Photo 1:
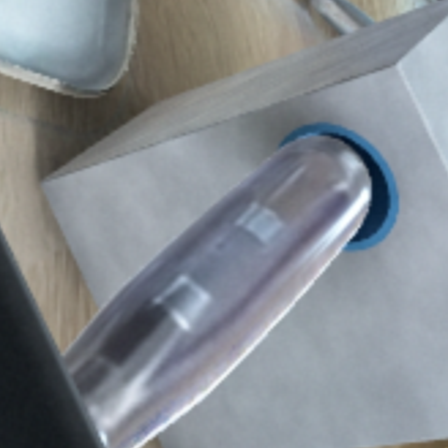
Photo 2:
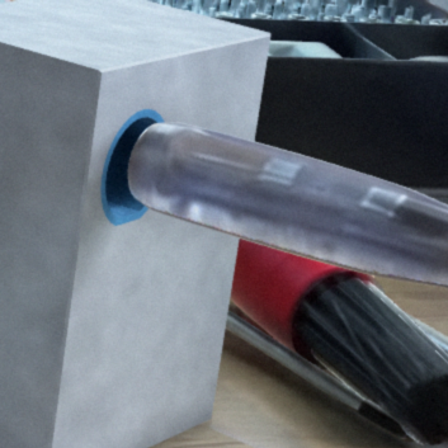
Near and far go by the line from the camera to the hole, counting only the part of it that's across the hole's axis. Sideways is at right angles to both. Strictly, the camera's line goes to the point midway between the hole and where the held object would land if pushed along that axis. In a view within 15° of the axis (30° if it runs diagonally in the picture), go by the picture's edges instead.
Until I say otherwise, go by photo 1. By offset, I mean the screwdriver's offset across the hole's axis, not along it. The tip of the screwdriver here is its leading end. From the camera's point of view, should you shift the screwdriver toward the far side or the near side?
The far side
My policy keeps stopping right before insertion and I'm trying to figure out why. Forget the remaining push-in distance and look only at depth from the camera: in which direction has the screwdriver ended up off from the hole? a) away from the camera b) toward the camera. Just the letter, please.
b
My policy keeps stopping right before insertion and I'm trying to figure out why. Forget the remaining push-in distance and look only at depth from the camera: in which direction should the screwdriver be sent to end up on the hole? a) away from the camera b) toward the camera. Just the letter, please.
a
